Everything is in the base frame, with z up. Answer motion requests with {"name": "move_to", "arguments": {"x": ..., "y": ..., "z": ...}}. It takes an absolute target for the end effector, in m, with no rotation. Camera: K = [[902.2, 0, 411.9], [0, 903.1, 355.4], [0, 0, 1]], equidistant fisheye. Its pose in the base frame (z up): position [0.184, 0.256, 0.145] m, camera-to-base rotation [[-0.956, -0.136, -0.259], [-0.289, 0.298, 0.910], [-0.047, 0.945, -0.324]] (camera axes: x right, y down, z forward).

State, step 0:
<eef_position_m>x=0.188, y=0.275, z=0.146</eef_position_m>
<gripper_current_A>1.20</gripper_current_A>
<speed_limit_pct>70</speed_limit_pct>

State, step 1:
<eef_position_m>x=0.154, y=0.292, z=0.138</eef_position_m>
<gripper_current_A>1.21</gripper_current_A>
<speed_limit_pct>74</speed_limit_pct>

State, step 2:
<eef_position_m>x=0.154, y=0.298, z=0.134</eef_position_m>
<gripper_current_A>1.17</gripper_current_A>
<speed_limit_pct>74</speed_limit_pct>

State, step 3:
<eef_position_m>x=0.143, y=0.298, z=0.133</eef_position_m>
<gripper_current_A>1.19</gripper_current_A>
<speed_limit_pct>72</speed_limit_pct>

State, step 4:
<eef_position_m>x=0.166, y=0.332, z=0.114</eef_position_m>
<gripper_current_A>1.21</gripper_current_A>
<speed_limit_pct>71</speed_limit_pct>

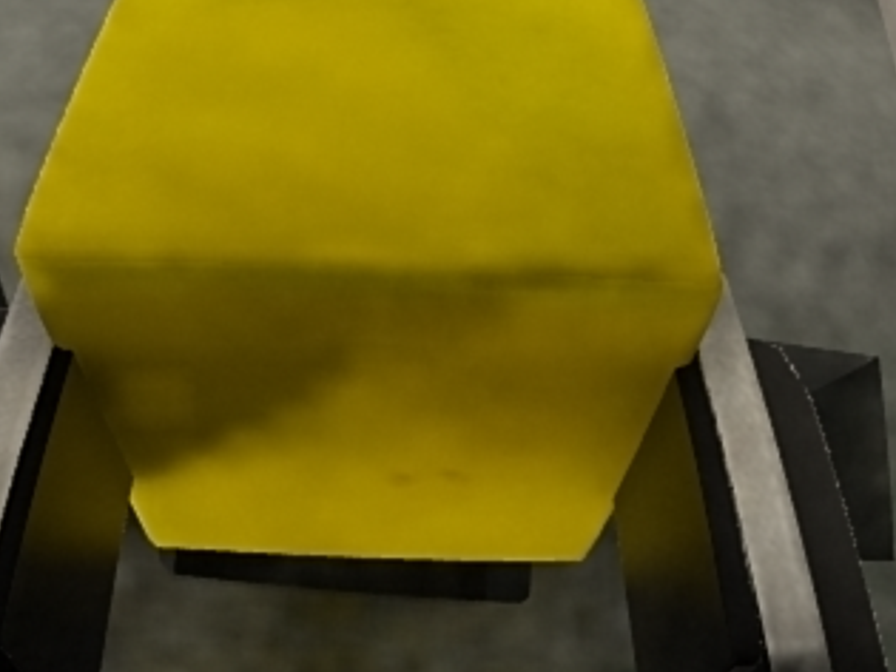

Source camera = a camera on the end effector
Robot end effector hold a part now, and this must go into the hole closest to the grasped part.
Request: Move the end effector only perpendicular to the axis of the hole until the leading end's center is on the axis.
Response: {"name": "move_to", "arguments": {"x": 0.166, "y": 0.332, "z": 0.114}}
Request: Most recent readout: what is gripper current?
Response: 1.21 A
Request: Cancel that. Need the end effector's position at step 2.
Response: x=0.154, y=0.298, z=0.134
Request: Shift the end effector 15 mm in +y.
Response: {"name": "move_to", "arguments": {"x": 0.166, "y": 0.347, "z": 0.114}}
